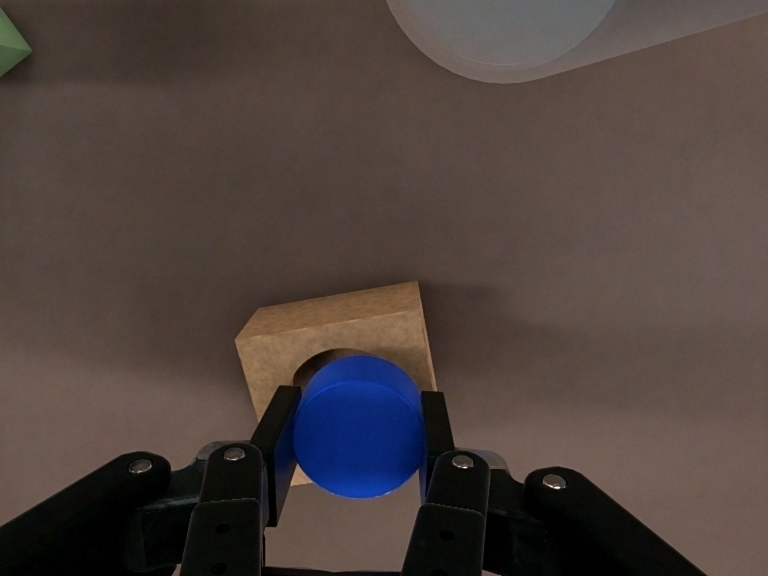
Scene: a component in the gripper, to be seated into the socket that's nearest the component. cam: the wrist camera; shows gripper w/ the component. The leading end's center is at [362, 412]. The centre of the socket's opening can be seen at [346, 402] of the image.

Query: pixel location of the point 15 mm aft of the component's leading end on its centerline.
[358, 438]
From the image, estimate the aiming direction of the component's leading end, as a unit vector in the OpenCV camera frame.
[0.03, -0.26, 0.97]
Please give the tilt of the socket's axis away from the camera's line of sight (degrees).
30 deg
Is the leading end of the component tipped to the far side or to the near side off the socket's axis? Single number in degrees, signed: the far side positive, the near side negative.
2
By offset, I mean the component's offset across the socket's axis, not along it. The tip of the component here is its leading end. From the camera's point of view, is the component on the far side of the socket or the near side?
The near side
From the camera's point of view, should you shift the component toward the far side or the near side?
The far side
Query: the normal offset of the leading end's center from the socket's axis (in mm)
6 mm
